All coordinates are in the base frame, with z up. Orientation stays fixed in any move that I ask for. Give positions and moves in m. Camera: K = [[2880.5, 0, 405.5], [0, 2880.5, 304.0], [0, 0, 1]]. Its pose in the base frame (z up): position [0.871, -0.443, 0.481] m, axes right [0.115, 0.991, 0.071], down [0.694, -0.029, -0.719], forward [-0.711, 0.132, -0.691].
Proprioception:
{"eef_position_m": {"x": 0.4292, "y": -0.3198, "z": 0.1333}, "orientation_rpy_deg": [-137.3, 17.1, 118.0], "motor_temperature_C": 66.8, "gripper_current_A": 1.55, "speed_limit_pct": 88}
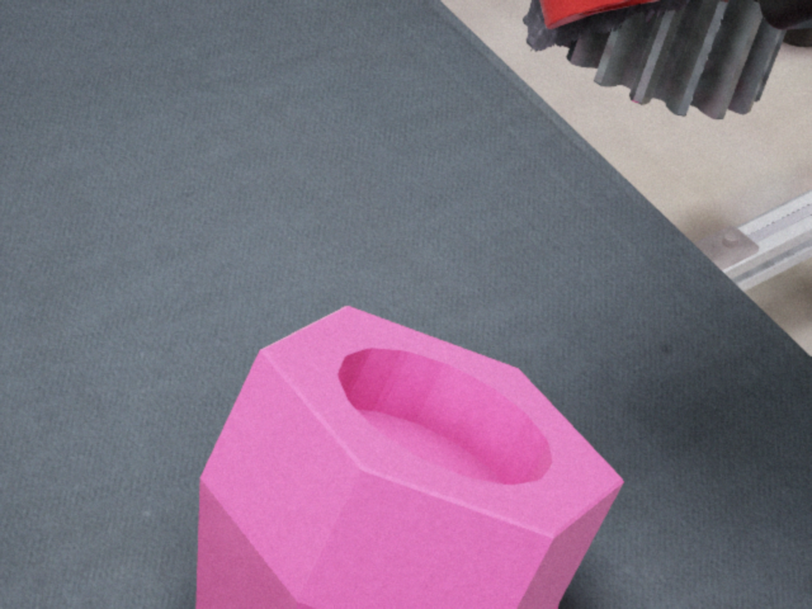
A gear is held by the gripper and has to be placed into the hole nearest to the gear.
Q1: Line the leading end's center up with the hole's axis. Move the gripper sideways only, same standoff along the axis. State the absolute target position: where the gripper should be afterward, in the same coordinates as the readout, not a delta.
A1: {"x": 0.4474, "y": -0.3332, "z": 0.1442}
